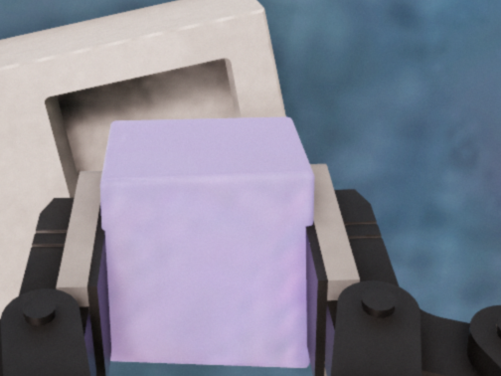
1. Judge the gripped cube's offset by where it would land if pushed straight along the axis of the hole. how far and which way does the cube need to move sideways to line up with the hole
9.2 mm left
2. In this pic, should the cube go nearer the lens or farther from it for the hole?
Nearer
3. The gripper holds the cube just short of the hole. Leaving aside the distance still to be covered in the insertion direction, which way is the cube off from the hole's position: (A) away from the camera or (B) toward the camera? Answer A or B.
A
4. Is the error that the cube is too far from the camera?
Yes
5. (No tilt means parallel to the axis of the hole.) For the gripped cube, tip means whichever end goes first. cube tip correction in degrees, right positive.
-3.6
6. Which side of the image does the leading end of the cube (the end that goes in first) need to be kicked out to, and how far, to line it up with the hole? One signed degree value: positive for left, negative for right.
3.6°
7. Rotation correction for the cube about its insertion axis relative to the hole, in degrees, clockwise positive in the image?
-10.4
